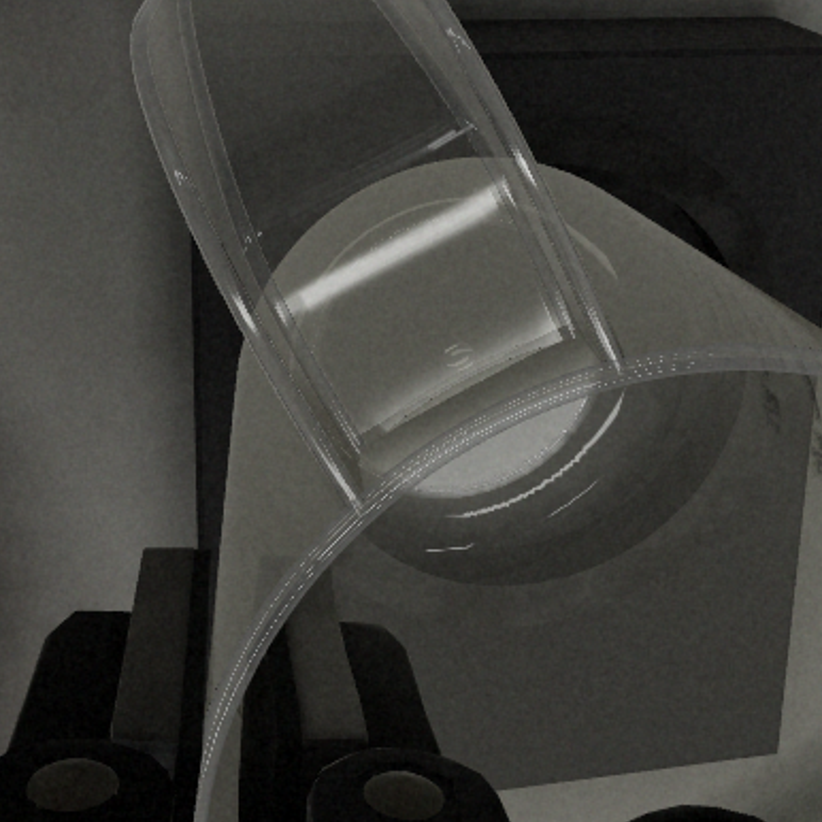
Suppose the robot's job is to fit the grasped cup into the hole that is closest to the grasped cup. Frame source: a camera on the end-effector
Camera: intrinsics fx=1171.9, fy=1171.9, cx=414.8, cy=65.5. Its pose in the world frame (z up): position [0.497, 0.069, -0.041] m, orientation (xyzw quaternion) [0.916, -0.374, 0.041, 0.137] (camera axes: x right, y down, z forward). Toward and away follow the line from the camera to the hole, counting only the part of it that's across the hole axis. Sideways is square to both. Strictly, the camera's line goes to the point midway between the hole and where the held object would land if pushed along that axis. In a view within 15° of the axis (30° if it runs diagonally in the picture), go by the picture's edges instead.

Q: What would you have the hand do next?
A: Shift the grasped cup 8.3 mm to the right and 12.3 mm away from the viewer. Then push it straight in.
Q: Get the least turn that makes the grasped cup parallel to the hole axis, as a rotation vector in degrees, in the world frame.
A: [0, -1, 0]
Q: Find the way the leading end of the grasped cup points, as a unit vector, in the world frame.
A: [-0.01, -0.01, -1.00]
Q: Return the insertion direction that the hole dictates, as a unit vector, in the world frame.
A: [0.00, 0.00, -1.00]
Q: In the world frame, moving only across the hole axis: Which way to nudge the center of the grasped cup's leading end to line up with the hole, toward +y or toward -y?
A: -y
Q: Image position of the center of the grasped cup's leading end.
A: [457, 353]
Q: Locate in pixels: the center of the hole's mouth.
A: [533, 383]
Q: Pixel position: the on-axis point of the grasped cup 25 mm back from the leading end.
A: [498, 437]
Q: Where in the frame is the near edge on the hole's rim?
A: [435, 193]
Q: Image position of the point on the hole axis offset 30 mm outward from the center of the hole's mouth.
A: [594, 490]
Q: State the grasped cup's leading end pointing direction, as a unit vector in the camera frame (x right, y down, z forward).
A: [-0.18, -0.21, 0.96]
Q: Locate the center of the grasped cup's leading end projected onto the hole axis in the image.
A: [537, 390]
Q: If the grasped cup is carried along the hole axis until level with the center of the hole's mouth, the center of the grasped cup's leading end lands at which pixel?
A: [454, 347]
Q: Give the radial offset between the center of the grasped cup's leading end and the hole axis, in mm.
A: 14.8 mm
